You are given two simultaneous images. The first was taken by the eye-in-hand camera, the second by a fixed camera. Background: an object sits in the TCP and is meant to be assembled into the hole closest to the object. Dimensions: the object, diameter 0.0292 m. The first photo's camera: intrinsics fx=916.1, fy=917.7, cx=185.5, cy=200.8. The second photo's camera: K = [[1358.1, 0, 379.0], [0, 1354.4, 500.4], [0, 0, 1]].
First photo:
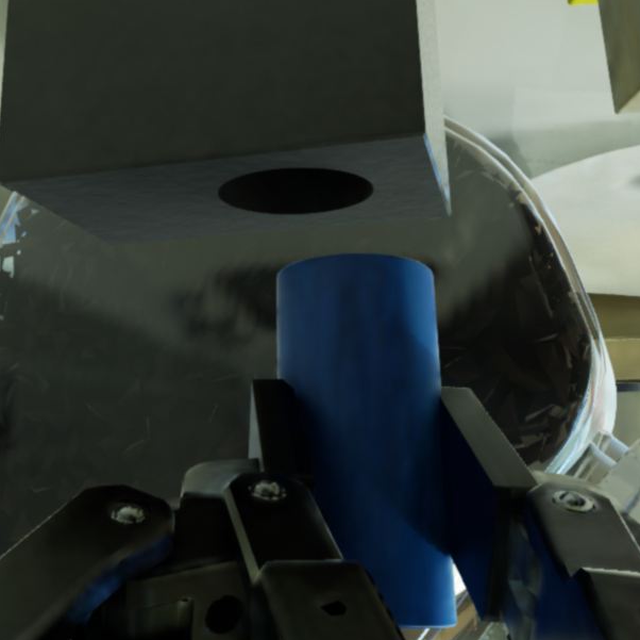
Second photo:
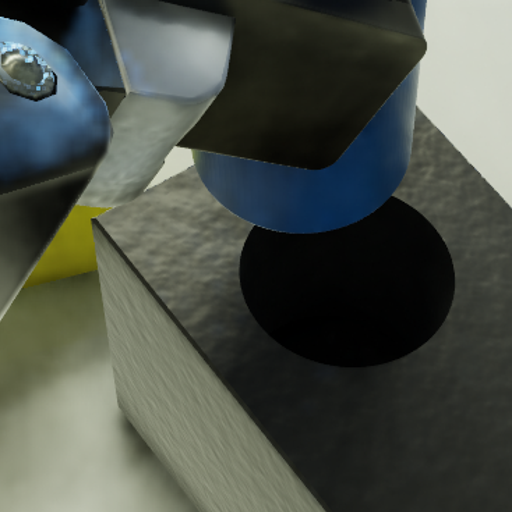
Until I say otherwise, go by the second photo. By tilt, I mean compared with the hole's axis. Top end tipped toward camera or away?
toward

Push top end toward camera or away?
away

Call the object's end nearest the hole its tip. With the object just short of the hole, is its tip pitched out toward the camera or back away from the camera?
Back away from the camera

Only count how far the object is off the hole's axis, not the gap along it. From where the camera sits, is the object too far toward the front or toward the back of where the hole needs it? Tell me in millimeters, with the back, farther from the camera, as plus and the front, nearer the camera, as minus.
+8 mm

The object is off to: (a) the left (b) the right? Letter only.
a

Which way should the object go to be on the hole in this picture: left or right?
right

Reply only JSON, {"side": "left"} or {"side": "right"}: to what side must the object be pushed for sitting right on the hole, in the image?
{"side": "right"}

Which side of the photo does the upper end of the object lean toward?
The left.
